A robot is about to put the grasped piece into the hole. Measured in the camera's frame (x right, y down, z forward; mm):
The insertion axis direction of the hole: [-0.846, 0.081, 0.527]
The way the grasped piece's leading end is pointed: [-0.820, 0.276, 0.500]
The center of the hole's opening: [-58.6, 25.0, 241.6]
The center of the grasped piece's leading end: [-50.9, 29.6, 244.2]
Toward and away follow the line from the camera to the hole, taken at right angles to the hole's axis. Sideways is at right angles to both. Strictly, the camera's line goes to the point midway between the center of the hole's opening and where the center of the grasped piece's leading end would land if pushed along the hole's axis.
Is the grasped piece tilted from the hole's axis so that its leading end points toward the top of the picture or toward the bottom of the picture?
down

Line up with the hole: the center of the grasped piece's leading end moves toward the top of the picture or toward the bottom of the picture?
up

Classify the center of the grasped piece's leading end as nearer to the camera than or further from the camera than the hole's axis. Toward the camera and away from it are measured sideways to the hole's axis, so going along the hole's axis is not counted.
further
